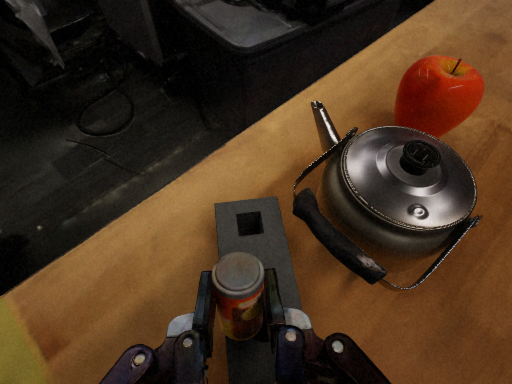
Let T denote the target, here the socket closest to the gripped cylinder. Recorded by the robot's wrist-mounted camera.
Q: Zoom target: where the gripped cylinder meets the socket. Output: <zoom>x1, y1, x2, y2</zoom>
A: <zoom>140, 214, 310, 384</zoom>
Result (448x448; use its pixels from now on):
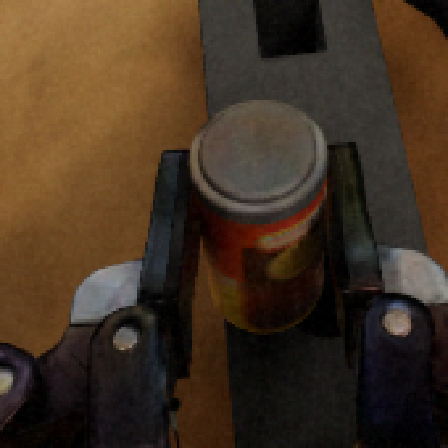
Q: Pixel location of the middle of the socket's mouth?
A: (328, 275)
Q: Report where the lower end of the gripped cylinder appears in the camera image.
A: (267, 277)
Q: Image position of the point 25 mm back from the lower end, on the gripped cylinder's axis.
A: (263, 219)
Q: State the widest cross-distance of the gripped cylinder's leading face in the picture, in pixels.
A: 115
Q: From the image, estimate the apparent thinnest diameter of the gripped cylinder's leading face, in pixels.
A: 108
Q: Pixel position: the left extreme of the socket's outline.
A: (271, 275)
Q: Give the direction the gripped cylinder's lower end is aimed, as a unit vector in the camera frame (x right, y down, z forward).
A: [0.00, 0.78, 0.63]
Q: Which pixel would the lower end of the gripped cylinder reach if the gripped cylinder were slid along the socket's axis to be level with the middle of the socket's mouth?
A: (267, 281)
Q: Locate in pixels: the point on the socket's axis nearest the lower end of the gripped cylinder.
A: (329, 271)
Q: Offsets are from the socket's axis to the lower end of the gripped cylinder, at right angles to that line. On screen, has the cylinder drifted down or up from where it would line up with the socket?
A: Down
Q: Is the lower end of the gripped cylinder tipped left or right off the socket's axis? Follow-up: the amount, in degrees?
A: 1 degree right
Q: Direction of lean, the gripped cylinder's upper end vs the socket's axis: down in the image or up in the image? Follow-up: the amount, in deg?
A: 18 degrees up
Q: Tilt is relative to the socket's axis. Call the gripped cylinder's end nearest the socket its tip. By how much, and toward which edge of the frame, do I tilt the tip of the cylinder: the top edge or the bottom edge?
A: 18° toward the top edge
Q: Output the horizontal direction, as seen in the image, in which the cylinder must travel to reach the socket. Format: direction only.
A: right
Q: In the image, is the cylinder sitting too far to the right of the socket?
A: No
